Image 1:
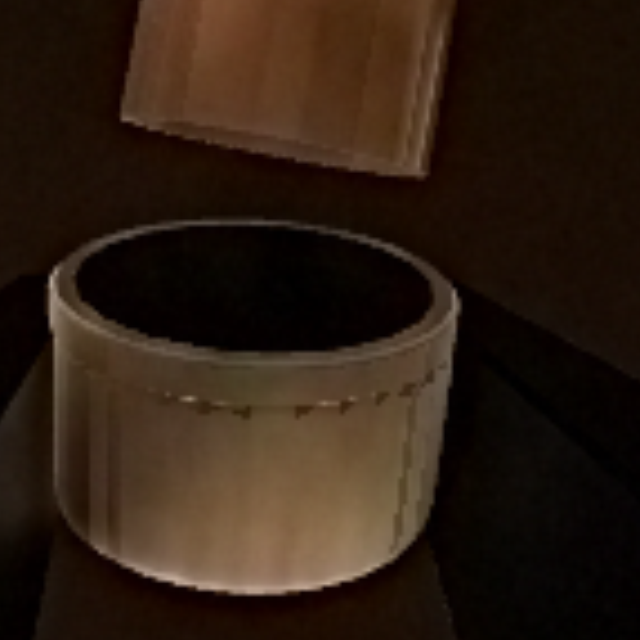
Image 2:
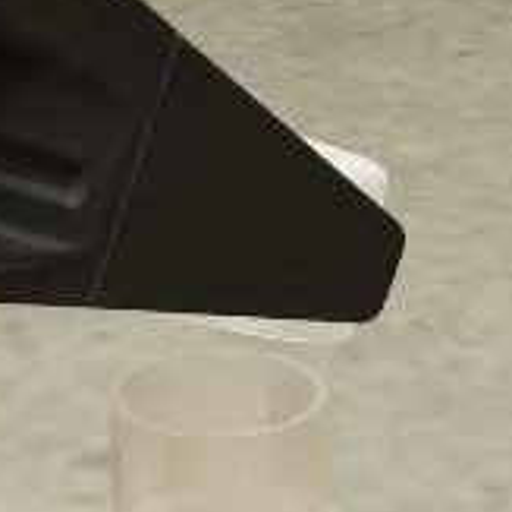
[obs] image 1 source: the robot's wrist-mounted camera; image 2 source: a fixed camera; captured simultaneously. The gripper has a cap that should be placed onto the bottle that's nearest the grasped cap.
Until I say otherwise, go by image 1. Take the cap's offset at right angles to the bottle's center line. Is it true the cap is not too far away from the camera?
Yes
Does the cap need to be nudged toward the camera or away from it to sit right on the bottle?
Away from it
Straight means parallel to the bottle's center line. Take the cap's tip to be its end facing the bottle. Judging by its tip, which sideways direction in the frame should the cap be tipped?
Right
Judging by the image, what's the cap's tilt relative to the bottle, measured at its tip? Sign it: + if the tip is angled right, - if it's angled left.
-8°
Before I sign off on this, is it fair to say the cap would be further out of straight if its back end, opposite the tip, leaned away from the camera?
Yes
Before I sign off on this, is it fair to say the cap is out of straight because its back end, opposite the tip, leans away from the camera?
Yes
